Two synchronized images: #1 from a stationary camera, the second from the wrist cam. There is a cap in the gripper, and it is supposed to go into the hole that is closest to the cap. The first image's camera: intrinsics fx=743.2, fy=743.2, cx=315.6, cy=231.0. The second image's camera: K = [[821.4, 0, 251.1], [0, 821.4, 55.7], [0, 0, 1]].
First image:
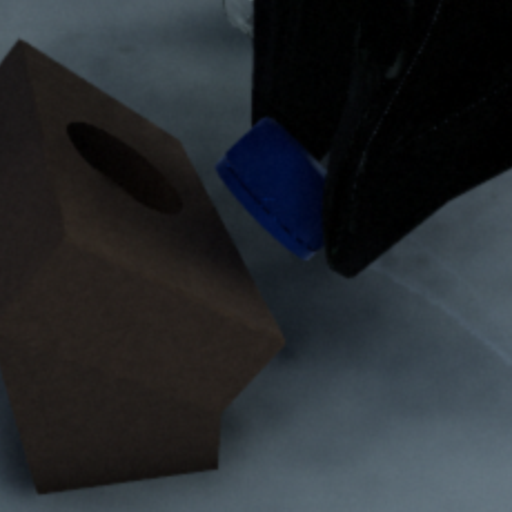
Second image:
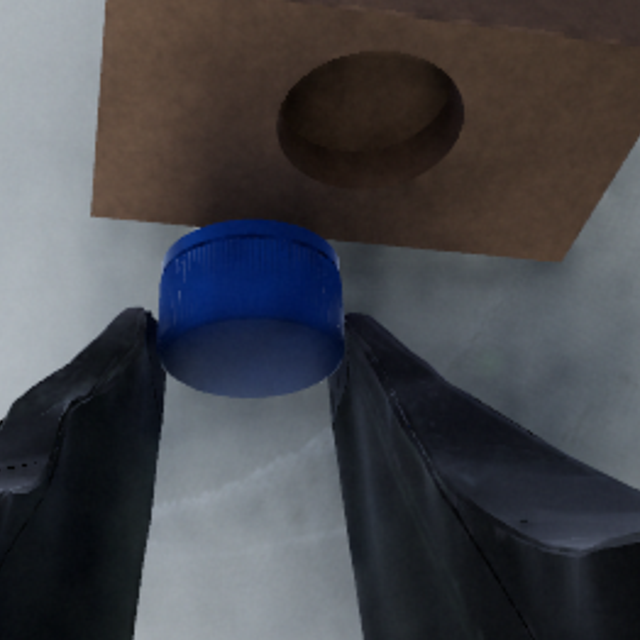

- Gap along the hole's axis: 12.3 mm

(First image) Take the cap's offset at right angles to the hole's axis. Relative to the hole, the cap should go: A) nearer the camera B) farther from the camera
B

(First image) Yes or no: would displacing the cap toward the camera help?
No
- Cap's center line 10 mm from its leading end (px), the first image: (295, 180)
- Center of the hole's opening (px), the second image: (370, 125)

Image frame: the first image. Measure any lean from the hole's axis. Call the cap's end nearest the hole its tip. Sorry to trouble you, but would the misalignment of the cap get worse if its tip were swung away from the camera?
No
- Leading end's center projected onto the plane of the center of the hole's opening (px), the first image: (227, 252)
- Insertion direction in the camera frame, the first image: [-0.66, 0.73, 0.20]
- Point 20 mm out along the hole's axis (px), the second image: (388, 220)
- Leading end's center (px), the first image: (262, 211)
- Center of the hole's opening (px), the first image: (127, 167)
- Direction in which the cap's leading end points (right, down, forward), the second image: [-0.01, -0.70, 0.71]
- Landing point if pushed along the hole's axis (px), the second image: (249, 213)

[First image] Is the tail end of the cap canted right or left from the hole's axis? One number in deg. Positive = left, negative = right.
-5

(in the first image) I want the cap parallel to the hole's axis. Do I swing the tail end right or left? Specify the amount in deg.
5° left
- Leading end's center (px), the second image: (250, 269)
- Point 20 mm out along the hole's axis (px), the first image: (184, 97)
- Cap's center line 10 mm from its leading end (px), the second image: (251, 326)

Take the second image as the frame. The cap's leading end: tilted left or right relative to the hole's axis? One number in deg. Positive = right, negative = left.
1

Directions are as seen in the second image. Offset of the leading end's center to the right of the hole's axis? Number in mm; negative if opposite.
-21.6

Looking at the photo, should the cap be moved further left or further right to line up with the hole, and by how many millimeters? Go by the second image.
Further right, 21.6 mm
